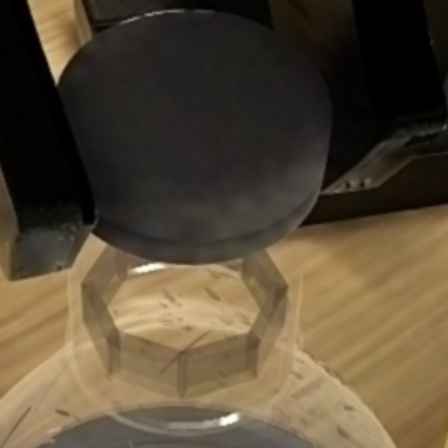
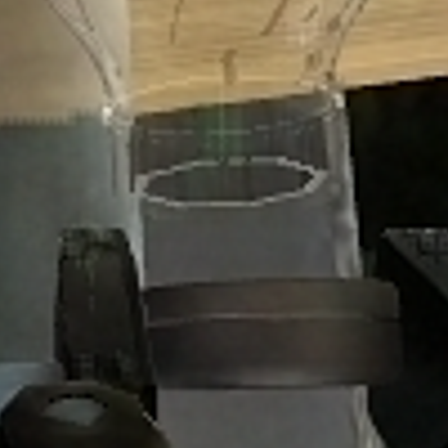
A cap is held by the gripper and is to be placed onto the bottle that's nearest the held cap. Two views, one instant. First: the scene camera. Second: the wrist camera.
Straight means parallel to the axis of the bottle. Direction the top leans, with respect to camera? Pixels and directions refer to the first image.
Toward the camera.
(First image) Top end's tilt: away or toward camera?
toward
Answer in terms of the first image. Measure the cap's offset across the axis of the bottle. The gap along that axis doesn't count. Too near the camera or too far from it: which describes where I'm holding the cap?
Too far from it.
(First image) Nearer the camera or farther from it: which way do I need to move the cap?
Nearer the camera.
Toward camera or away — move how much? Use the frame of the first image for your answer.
4.7 mm toward the camera.
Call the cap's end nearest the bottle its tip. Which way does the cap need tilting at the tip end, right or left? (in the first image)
Right
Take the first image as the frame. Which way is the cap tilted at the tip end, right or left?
Left
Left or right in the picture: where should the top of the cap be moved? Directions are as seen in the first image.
Left
